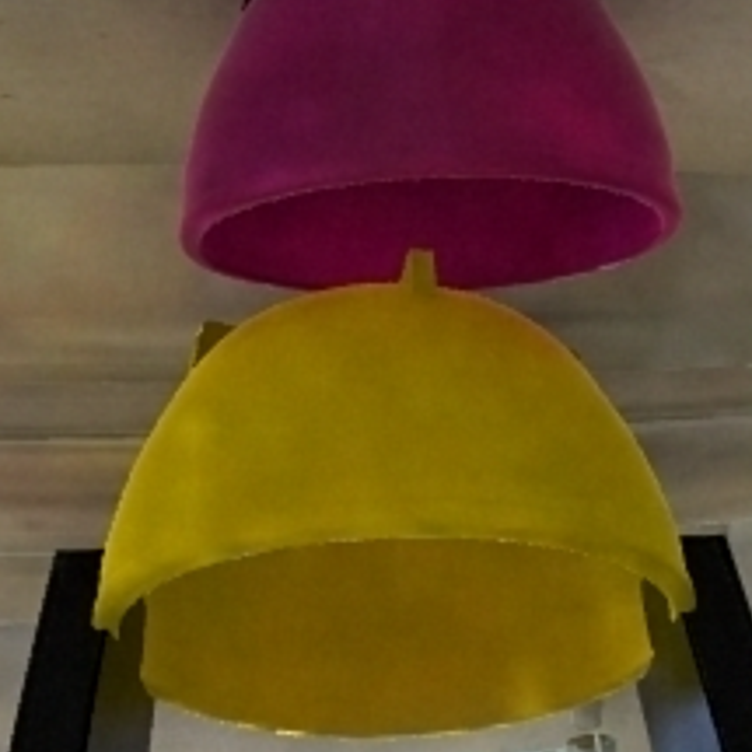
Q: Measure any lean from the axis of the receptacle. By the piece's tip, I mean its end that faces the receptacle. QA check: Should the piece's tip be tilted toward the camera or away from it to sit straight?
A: The tip should be tilted 29° toward the camera.
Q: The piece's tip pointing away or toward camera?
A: away
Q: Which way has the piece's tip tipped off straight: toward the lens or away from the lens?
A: Away from the lens, by 29°.
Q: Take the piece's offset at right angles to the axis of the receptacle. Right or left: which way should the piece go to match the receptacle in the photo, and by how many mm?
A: Right, 6.1 mm
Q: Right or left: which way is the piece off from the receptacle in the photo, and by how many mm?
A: Left, 6.1 mm
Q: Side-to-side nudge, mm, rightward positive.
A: 6.1 mm
